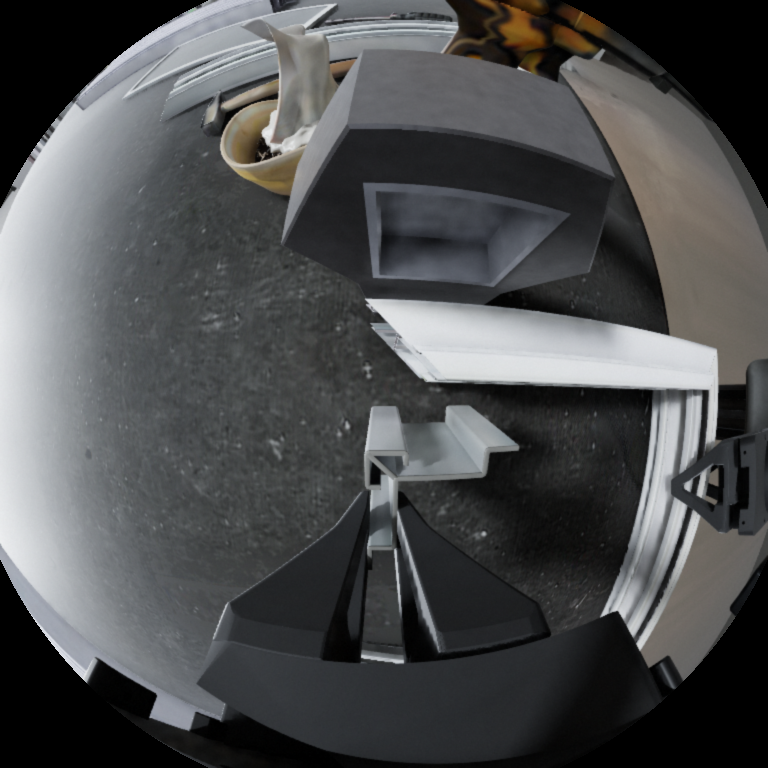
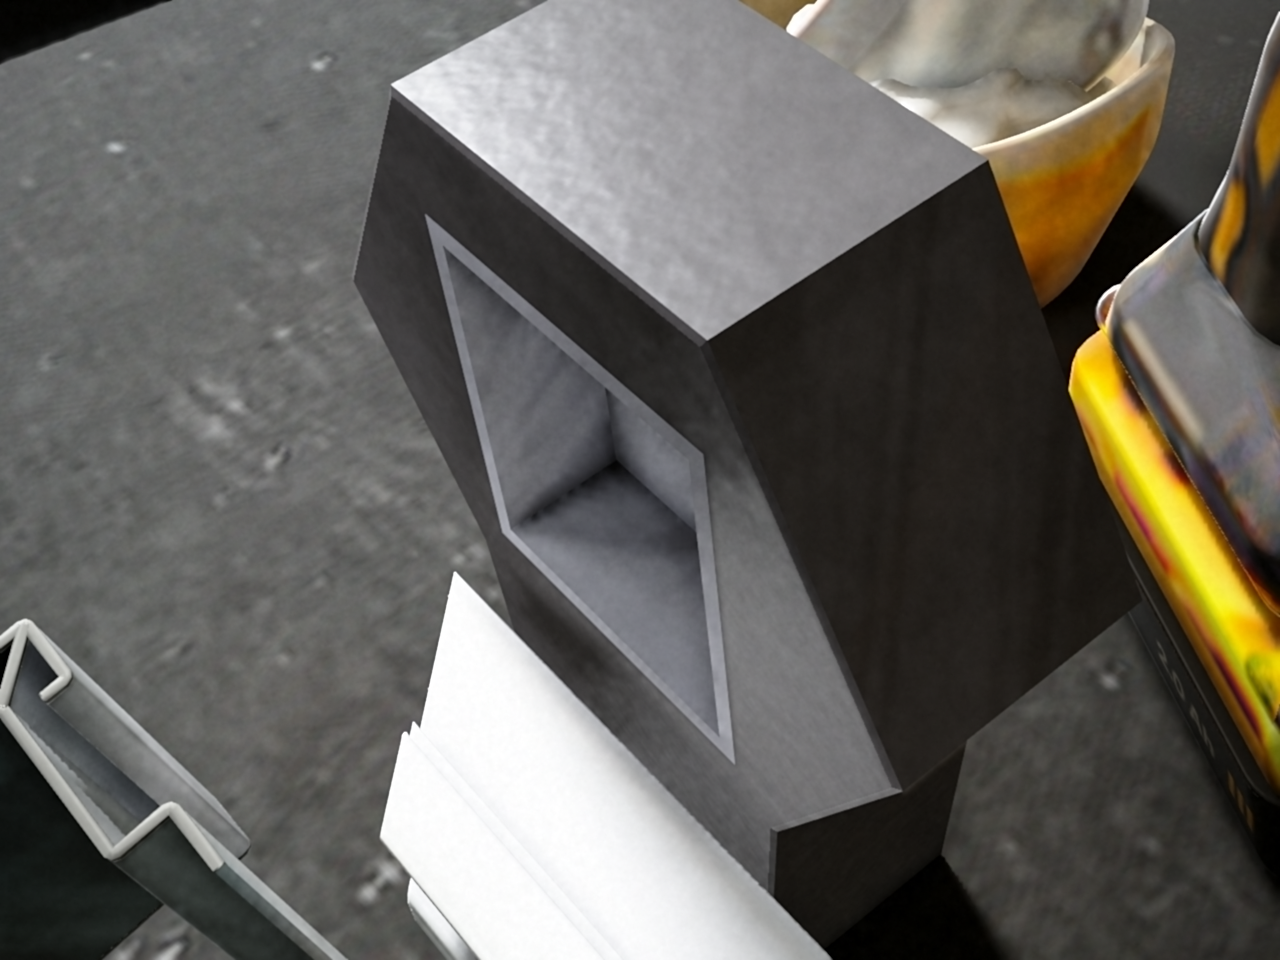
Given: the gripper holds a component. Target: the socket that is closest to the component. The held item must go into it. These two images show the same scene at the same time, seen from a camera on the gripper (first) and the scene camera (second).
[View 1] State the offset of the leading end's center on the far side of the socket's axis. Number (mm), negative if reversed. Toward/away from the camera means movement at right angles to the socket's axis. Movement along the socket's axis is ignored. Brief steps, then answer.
View 1: leading end at [430, 422], socket at [450, 248]
View 2: leading end at [216, 821], socket at [586, 500]
Let g be the gap along the axis, d the offset away from view 1's camera, and s the offset to the right in view 1
s ≈ -6.6 mm
In view 1 it looks 63.7 mm out along the axis: 0.88 g + 0.47 d + 0.02 s = 63.7
In view 2 it looks 8.5 mm across the axis (down is positive): 0.74 d + 0.67 s = 8.5
Solving: g = 63.2 mm, d = 17.5 mm
=> 17.5
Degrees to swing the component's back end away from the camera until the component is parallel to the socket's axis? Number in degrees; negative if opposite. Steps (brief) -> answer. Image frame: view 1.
If it were straight, the component would be seen about 96° from end-on
It's seen about 106° from end-on
Its back end leans 106 - 96 = 10° away from the camera, so its leading end points toward the camera
=> -10
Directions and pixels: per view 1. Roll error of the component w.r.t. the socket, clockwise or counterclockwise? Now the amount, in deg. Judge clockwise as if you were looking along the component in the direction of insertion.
Clockwise, 1 deg
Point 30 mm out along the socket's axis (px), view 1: [452, 329]
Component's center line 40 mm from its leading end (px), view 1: [425, 509]
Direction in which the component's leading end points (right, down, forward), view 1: [0.00, -0.99, -0.16]
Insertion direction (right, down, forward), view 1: [0.04, -1.00, 0.02]
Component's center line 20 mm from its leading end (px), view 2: [97, 926]
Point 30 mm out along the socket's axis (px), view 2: [405, 619]
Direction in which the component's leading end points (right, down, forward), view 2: [0.73, -0.64, 0.23]
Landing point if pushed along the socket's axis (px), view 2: [588, 568]
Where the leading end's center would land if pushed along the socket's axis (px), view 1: [433, 267]
